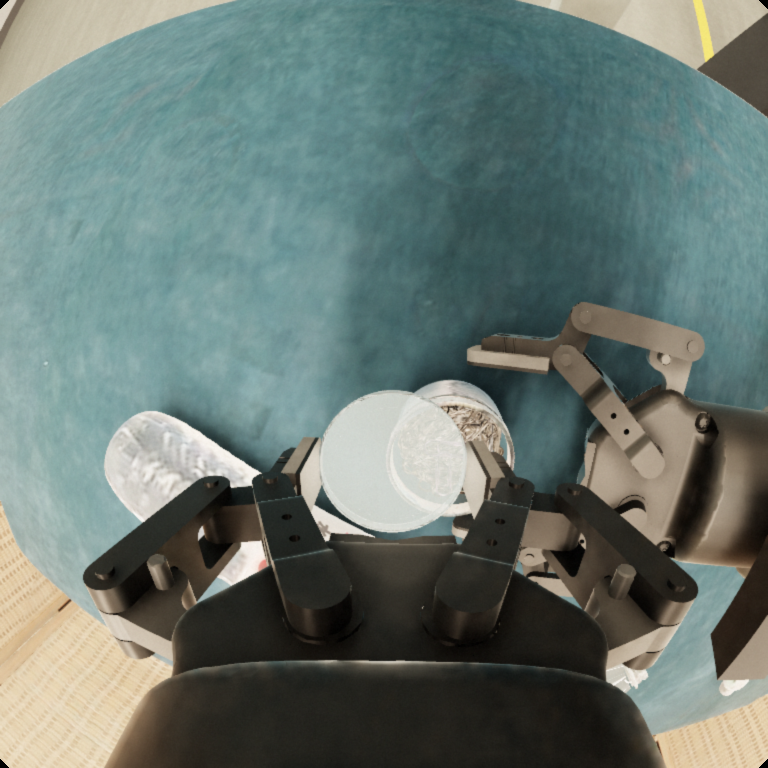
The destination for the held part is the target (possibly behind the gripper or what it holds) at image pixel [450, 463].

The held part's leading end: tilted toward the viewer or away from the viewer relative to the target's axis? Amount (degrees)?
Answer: Away, 8 degrees
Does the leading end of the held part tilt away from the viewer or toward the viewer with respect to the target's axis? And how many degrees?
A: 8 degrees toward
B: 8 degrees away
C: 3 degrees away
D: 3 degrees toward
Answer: B
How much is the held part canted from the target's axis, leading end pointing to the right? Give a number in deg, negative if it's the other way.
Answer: -7
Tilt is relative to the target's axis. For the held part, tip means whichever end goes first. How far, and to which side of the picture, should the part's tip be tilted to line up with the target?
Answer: 7° to the right
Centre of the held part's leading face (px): (392, 461)
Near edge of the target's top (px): (460, 401)
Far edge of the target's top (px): (441, 516)
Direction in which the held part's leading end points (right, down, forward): [0.02, -0.12, 0.99]
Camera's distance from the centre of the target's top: 16.5 cm
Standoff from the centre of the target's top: 6.6 mm
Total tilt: 11 degrees
